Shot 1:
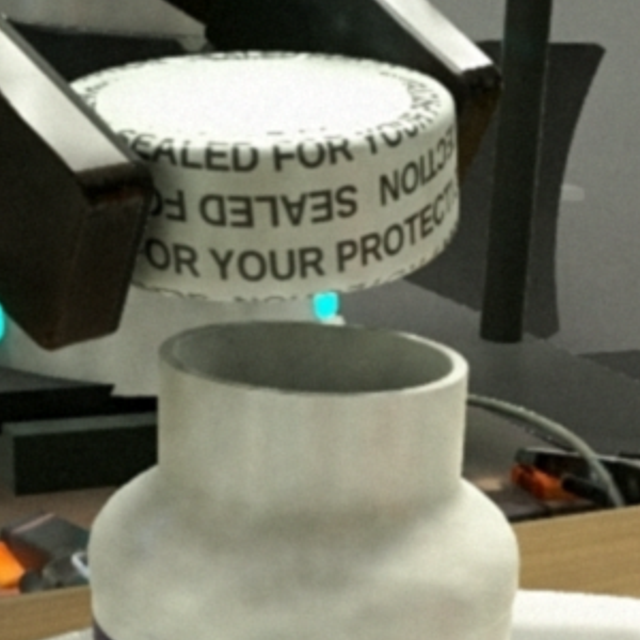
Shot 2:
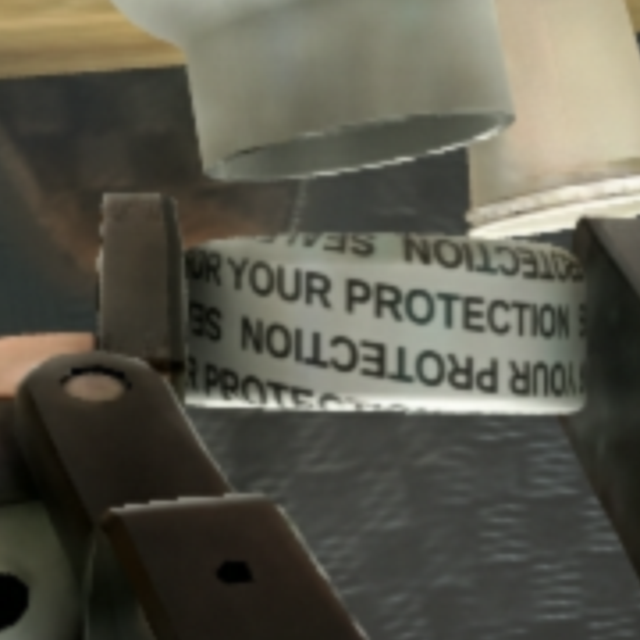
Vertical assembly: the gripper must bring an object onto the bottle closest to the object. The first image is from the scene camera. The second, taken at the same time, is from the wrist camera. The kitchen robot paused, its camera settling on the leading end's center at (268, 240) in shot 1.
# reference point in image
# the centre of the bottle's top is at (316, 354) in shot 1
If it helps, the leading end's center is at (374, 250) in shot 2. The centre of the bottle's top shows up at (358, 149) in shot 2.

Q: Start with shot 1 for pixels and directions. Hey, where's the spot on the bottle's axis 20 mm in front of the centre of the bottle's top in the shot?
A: (322, 161)
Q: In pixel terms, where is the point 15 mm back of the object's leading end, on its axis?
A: (255, 95)
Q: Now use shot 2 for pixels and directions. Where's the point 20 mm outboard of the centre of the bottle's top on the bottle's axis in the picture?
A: (392, 344)
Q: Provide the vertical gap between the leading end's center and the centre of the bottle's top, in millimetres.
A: 11.0 mm
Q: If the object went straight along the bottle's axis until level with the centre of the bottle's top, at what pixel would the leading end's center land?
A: (355, 140)
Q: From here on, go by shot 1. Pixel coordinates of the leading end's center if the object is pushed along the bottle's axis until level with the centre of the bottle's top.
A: (266, 343)
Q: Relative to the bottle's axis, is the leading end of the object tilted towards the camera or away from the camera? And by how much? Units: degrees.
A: away, 8 degrees
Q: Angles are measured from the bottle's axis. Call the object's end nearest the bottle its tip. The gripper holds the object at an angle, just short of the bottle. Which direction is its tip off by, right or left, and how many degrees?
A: Right, 6 degrees
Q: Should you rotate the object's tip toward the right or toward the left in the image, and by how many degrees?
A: Toward the left, 6°
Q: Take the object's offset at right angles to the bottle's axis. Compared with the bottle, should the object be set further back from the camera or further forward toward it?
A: Further forward
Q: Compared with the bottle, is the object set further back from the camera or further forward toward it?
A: Further back
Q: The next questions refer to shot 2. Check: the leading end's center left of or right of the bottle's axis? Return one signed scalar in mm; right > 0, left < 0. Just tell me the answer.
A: -0.2
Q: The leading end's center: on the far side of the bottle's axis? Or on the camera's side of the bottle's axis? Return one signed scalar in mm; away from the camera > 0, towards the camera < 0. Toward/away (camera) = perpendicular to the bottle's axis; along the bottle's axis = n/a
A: -6.4
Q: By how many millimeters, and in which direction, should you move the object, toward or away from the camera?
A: 6.4 mm away from the camera
